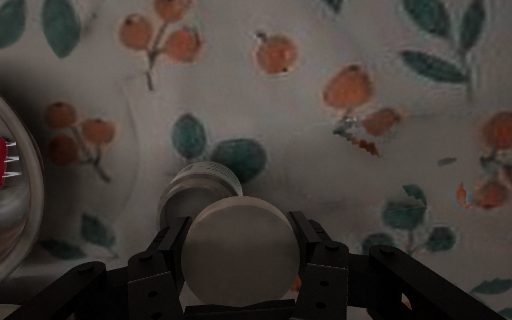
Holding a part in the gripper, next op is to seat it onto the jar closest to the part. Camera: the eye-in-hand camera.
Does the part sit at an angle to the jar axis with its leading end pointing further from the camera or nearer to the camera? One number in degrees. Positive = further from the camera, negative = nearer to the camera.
0

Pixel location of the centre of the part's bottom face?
[241, 248]

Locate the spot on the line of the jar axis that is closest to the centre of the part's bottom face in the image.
[191, 240]

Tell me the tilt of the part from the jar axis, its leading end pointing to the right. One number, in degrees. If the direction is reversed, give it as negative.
0

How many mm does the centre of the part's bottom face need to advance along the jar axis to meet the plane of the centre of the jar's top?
19.5 mm

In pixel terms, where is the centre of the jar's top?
[197, 223]

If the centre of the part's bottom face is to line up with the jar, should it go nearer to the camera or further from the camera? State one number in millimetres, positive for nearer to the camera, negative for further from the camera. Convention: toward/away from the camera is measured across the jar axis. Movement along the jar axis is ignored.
0.6

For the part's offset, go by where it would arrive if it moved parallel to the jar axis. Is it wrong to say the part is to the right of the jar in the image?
No

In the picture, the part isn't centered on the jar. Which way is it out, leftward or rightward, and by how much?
Rightward, 23.0 mm
